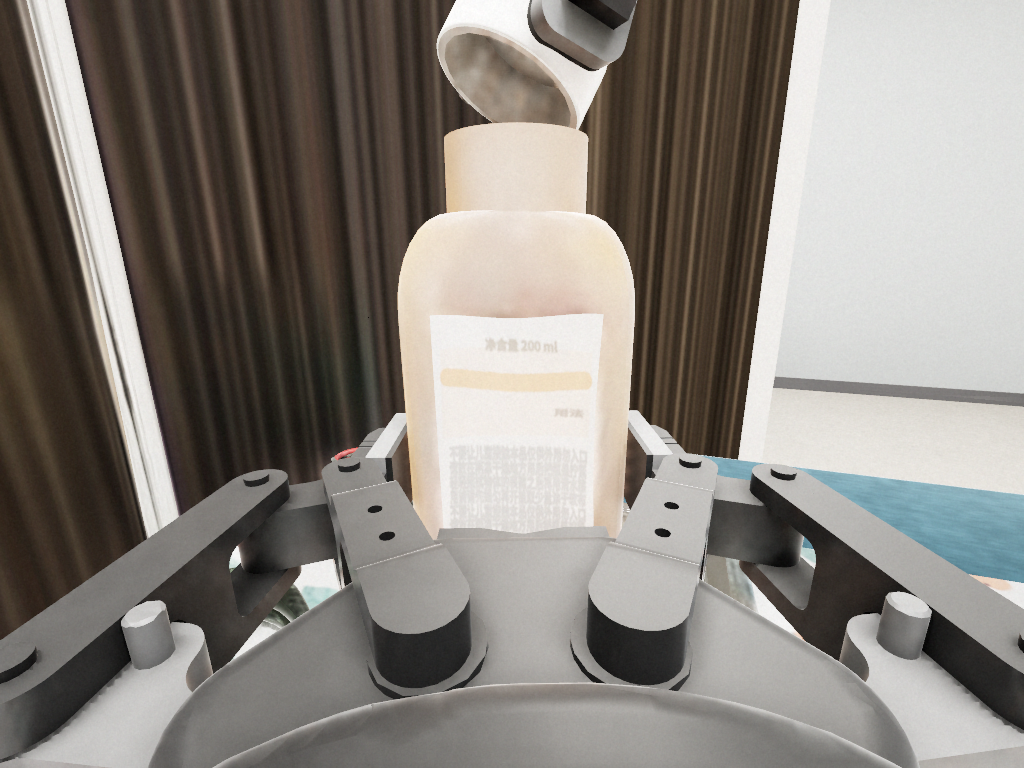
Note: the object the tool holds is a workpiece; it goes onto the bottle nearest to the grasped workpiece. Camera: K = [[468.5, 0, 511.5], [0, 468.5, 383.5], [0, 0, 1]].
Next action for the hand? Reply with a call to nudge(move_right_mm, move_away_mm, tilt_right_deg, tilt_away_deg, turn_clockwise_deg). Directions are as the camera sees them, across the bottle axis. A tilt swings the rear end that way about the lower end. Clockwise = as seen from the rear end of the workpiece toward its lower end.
nudge(2.0, -5.4, -27, -14, 0)
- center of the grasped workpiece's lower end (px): (507, 92)
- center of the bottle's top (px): (515, 141)
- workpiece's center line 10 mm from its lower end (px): (525, 57)
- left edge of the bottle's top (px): (443, 141)
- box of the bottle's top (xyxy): [444, 122, 587, 155]
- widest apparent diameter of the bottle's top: 144 px
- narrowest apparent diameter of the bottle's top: 33 px
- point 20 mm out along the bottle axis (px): (515, 51)
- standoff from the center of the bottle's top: 12.7 mm
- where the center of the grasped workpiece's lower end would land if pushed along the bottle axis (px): (508, 145)
